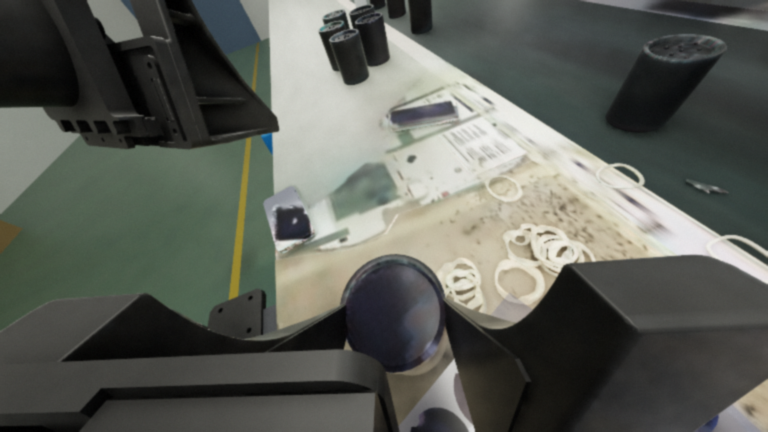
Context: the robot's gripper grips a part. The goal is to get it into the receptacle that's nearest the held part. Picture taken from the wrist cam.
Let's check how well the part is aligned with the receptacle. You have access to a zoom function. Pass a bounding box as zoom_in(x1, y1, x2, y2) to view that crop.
zoom_in(270, 202, 500, 432)
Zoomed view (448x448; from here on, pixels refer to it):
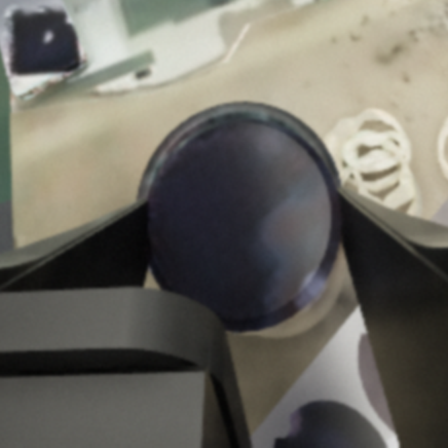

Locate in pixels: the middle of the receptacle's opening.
(234, 195)

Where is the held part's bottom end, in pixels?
(244, 220)

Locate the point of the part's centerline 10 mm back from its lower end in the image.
(238, 212)

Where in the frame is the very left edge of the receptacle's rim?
(147, 201)

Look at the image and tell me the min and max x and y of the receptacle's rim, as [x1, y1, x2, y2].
[147, 111, 327, 301]

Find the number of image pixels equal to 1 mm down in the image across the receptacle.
3.0

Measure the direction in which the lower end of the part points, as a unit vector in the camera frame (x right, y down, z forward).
[0.23, 0.57, 0.79]

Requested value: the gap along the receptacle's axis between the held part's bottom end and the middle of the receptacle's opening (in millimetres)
8.6 mm

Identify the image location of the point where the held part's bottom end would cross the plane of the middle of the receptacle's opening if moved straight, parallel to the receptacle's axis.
(249, 227)

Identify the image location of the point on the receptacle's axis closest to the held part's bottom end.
(229, 187)

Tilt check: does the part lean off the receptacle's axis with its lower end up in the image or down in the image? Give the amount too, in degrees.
up, 0.9 deg

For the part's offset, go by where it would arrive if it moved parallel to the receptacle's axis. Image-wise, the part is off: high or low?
Low

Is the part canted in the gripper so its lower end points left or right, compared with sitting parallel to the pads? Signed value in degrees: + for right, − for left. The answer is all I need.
6.1
